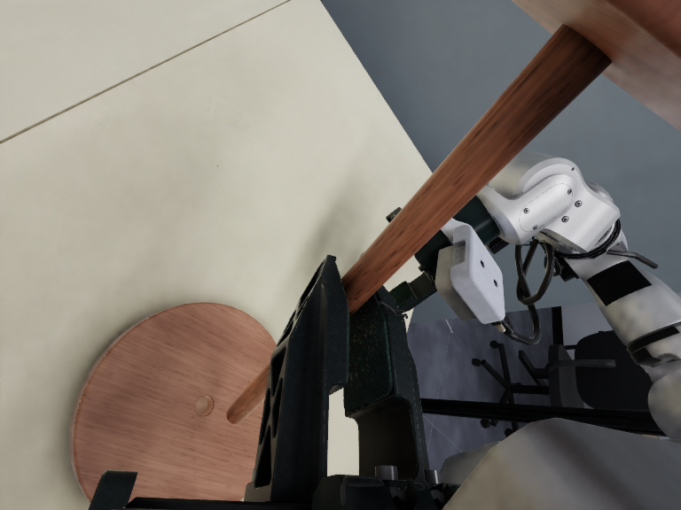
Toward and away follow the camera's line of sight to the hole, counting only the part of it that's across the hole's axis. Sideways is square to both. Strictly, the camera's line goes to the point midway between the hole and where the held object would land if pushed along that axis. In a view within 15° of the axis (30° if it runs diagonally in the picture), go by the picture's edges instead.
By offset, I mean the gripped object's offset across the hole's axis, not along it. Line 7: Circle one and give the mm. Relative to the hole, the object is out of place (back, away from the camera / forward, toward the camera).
Back, away from the camera, 6.6 mm
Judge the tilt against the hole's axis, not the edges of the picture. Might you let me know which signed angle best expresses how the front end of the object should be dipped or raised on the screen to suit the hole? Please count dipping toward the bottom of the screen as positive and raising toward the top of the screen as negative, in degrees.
-18°
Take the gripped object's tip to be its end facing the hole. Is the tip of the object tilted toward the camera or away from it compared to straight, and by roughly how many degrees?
Away from the camera, 17°
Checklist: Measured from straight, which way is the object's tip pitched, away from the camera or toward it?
The tip is pitched 17° away from the camera.
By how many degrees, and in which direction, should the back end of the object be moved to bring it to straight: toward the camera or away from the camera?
17°, away from the camera
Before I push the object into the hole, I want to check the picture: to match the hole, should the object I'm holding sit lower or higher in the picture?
higher
